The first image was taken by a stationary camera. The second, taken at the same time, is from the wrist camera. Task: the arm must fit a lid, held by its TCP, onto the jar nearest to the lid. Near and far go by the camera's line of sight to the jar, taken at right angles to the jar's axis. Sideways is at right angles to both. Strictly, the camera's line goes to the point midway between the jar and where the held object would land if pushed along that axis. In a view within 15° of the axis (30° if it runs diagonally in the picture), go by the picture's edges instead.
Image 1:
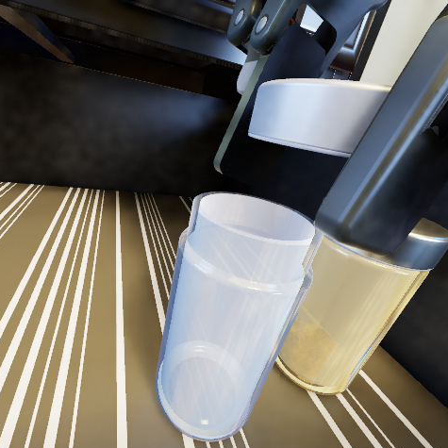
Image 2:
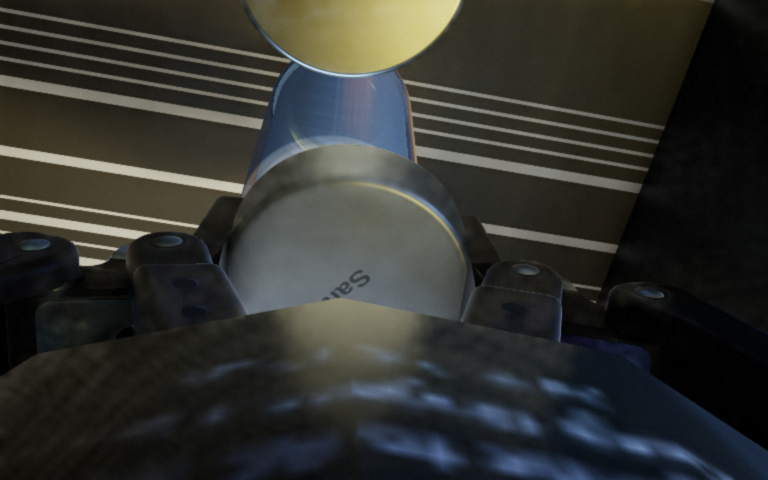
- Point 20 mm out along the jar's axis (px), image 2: (326, 272)
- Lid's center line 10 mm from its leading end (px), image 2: (347, 278)
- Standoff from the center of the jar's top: 33 mm
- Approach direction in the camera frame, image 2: [-0.01, -0.51, 0.86]
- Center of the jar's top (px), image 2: (330, 225)
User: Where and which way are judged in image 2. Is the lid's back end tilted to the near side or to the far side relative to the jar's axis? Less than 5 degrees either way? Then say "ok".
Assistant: ok
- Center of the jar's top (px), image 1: (245, 244)
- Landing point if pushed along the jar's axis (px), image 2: (352, 172)
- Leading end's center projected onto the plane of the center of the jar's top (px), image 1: (287, 249)
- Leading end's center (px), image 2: (349, 248)
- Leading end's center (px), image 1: (326, 148)
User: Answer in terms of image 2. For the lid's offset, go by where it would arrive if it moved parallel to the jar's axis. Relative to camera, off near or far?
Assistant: Near
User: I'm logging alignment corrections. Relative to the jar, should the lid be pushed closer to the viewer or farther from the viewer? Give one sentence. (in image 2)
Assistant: It should be pushed farther from the viewer.
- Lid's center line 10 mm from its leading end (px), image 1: (341, 109)
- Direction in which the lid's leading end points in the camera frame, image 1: [-0.15, 0.90, 0.42]
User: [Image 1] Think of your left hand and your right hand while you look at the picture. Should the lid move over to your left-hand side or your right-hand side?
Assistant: It should move over to the left-hand side.
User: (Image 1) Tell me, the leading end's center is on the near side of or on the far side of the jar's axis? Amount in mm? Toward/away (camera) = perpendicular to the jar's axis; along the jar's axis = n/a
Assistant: 7 mm to the far side
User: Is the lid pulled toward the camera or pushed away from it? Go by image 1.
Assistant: pushed
